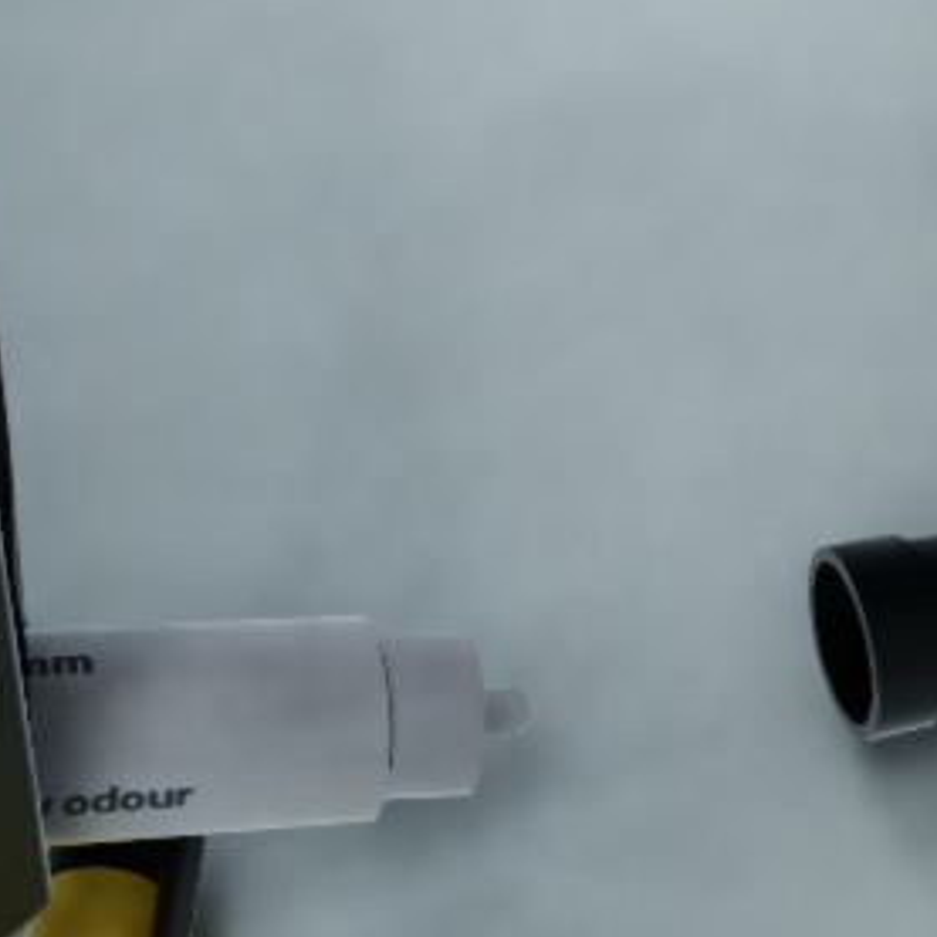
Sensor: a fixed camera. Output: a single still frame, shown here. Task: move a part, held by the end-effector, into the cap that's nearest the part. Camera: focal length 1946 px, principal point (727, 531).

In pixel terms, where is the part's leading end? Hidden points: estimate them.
(530, 710)
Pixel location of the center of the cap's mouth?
(842, 643)
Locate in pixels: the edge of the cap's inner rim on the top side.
(822, 561)
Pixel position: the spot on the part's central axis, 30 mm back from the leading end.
(136, 734)
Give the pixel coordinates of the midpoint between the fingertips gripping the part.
(50, 767)
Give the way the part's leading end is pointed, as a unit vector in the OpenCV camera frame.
[0.92, -0.02, 0.40]
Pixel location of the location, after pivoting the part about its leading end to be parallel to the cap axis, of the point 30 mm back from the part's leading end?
(142, 799)
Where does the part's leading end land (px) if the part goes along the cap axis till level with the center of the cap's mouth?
(849, 636)
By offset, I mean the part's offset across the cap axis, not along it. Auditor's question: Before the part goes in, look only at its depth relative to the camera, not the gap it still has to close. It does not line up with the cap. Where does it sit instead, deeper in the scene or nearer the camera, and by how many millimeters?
Nearer the camera, 2.6 mm
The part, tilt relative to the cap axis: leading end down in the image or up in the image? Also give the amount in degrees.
down, 9°
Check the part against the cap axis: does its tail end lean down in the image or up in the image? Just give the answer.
up
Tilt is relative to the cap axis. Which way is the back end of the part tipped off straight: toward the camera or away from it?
The back end is tipped toward the camera.
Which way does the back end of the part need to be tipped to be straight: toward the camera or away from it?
The back end needs to be tipped away from the camera.
